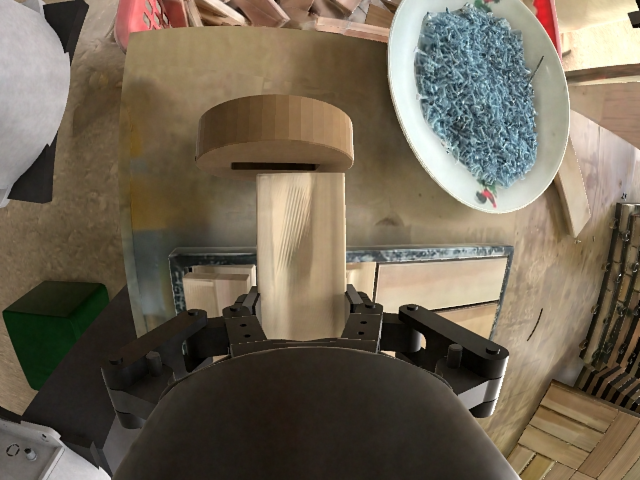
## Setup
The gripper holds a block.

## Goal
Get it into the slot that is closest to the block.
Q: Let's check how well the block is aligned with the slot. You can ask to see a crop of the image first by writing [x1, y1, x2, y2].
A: [190, 50, 500, 360]
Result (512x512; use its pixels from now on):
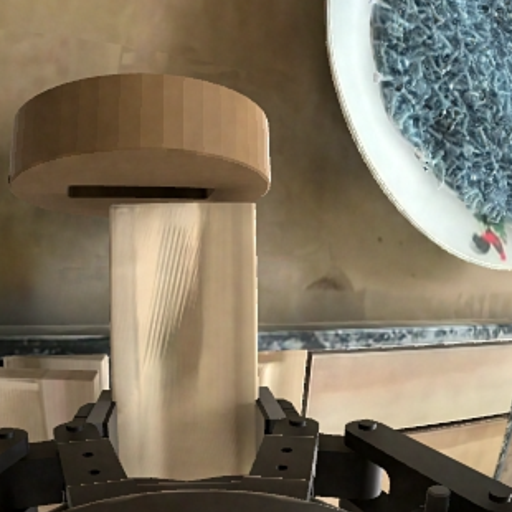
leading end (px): (182, 206)
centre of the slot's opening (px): (139, 192)
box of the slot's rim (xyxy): [64, 185, 216, 199]
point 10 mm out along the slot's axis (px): (139, 221)
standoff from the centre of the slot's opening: 5.1 mm
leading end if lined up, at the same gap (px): (139, 207)
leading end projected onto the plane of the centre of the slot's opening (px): (182, 191)
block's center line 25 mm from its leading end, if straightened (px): (183, 281)

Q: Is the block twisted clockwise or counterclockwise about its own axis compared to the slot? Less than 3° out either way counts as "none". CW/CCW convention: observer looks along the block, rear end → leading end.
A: counterclockwise

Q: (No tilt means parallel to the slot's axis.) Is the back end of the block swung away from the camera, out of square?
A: Yes

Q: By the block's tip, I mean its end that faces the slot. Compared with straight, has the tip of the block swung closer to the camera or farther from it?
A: closer
